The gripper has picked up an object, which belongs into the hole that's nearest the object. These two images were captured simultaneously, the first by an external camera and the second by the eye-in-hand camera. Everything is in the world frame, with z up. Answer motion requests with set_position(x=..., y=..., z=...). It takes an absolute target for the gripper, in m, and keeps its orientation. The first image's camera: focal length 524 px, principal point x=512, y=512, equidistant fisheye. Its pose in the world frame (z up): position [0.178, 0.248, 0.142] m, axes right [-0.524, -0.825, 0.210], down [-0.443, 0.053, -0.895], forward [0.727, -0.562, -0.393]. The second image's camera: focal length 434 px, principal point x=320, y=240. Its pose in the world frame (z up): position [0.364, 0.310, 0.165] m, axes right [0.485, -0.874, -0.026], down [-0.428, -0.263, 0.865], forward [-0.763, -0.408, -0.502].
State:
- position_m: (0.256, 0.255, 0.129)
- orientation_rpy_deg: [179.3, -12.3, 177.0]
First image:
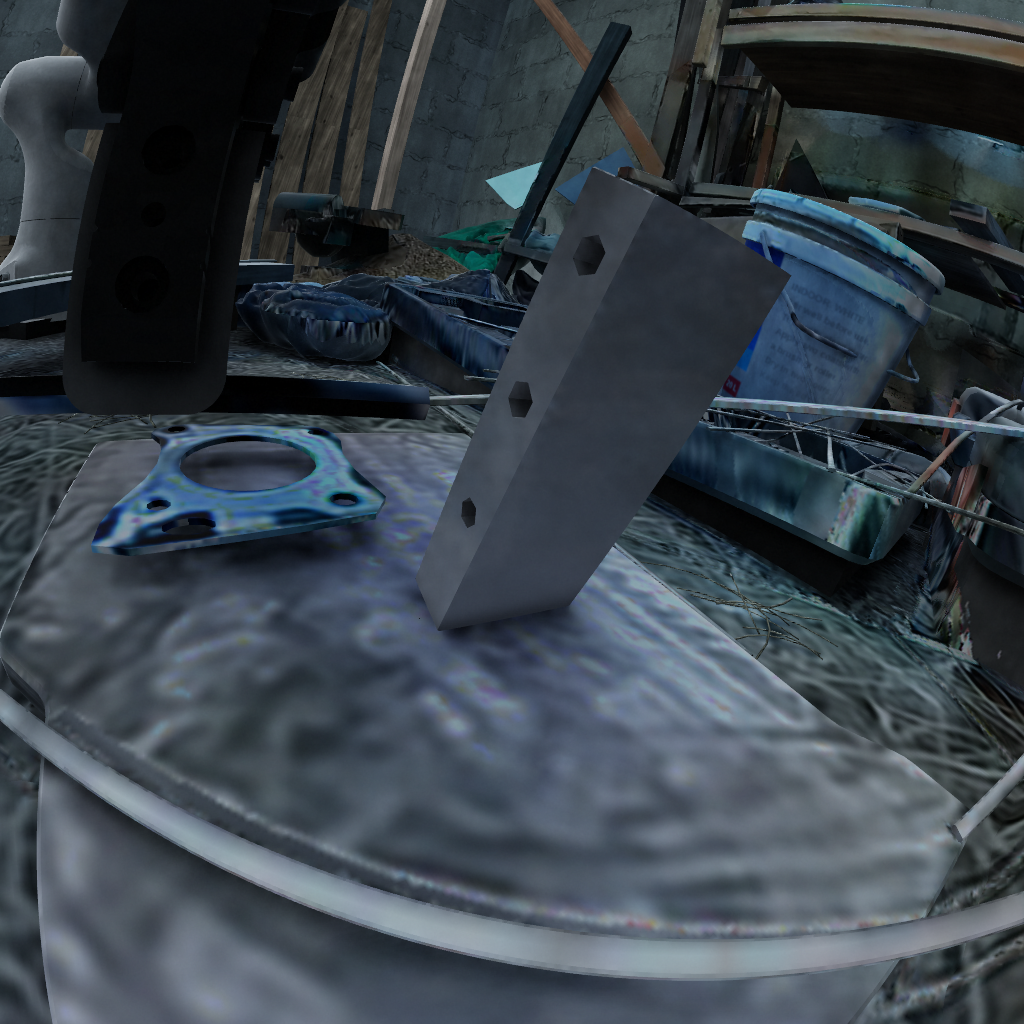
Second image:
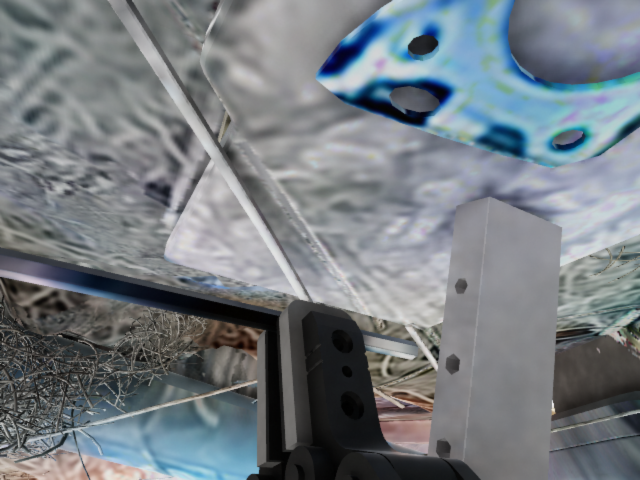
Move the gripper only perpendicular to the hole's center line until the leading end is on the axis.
set_position(x=0.256, y=0.255, z=0.131)

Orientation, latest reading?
[179.3, -12.3, 177.0]
